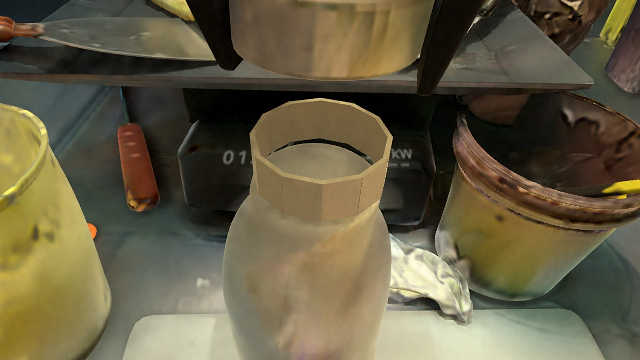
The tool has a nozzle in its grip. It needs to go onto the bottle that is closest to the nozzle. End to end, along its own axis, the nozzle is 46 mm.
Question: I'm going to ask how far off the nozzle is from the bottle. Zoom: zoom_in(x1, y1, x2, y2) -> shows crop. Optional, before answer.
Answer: zoom_in(180, 0, 450, 270)
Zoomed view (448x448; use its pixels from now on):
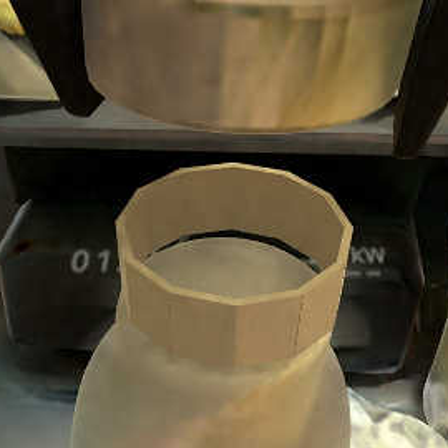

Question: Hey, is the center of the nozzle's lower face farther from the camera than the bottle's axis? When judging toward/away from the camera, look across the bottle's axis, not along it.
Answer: yes

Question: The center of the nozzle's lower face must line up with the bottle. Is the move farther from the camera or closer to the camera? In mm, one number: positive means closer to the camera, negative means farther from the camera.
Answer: 2.7

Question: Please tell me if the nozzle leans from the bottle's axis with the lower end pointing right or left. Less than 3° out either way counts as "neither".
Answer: neither

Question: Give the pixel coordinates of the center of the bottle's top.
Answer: [235, 224]

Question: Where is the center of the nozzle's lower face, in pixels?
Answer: [243, 74]

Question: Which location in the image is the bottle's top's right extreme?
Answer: [352, 230]

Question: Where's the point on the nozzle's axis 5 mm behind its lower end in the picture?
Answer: [245, 39]

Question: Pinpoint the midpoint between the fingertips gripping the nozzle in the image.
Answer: [243, 122]

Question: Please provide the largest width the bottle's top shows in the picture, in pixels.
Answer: 235 px

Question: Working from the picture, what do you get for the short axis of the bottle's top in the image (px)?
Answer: 140 px

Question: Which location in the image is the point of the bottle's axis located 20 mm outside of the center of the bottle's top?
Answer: [240, 113]

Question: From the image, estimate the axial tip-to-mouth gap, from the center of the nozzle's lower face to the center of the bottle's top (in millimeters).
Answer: 24.7 mm

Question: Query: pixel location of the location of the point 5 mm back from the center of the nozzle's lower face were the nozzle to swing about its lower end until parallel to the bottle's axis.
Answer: [245, 39]

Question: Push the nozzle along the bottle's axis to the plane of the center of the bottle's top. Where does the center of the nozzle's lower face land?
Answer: [237, 215]
